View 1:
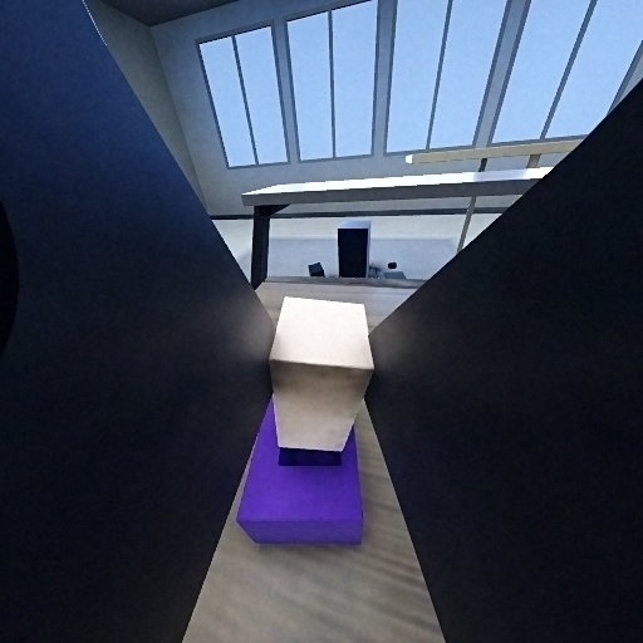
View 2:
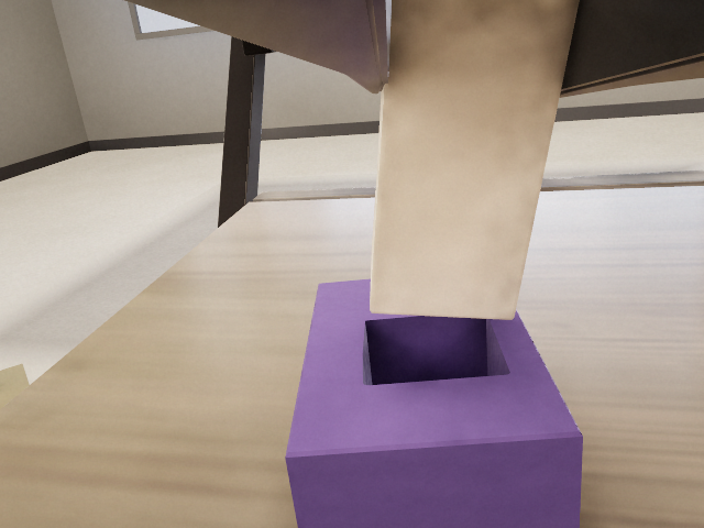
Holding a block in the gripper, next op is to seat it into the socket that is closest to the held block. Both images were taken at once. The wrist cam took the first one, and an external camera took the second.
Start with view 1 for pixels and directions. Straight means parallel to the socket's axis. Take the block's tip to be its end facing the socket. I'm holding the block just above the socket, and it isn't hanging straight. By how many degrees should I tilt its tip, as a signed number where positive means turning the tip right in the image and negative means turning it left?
7.9°
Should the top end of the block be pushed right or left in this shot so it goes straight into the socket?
Left.
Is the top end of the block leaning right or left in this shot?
Right.
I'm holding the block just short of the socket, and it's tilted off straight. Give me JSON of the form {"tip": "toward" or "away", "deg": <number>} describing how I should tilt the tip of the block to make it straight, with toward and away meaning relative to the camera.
{"tip": "toward", "deg": 9.0}
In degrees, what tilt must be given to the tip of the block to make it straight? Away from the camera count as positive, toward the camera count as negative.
-9.0°
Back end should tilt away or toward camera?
away
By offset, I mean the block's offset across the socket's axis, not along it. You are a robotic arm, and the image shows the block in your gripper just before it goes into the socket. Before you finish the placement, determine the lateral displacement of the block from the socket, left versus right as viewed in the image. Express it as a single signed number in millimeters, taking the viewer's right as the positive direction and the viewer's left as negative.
+2.3 mm
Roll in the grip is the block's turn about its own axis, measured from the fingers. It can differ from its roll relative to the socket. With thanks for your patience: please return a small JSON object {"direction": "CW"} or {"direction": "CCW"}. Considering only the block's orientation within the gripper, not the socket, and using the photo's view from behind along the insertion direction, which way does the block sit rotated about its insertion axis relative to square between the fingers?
{"direction": "CW"}
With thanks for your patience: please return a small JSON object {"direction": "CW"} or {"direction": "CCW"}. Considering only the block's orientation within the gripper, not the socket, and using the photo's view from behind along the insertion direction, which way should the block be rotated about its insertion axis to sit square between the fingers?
{"direction": "CCW"}
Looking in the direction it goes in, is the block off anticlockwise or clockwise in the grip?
clockwise
